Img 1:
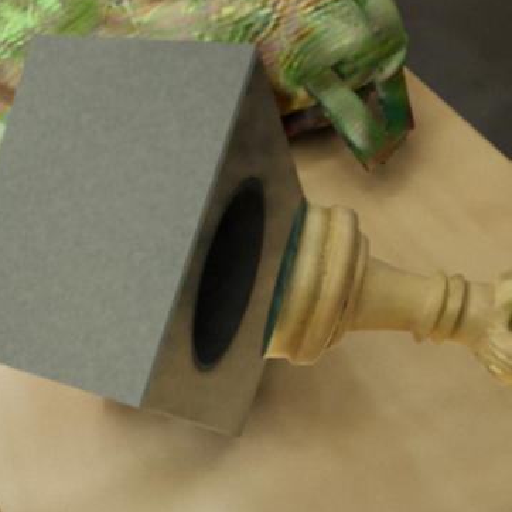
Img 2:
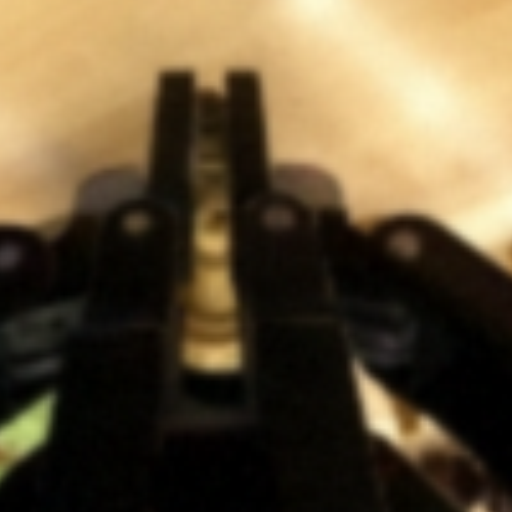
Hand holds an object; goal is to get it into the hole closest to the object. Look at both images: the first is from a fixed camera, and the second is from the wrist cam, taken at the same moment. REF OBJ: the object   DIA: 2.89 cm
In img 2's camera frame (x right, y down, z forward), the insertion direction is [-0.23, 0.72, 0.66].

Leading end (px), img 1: (281, 280)
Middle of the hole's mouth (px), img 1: (230, 279)
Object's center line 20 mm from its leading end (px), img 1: (398, 302)
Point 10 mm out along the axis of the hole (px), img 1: (284, 290)
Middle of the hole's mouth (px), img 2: (221, 341)
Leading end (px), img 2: (220, 323)
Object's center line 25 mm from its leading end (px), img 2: (216, 249)
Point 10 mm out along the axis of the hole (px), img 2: (228, 320)
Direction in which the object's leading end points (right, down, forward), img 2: [-0.01, 0.84, 0.54]
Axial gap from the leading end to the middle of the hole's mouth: 0.9 cm
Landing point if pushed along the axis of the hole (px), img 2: (213, 341)
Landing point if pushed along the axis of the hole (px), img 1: (234, 271)
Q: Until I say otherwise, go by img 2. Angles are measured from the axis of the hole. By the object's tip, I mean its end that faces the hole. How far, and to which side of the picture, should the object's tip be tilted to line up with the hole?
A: 14.8° to the left
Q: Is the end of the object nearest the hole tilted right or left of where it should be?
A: right
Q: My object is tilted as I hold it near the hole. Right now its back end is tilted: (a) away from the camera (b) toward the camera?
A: a
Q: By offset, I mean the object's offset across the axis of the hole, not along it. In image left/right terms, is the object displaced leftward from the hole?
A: Yes
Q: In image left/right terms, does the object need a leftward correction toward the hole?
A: No
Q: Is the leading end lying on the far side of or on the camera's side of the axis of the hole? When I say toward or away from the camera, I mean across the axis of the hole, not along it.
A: Camera's side
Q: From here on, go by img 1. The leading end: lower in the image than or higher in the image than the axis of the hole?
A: Higher
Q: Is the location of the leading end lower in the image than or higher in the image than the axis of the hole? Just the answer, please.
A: Higher
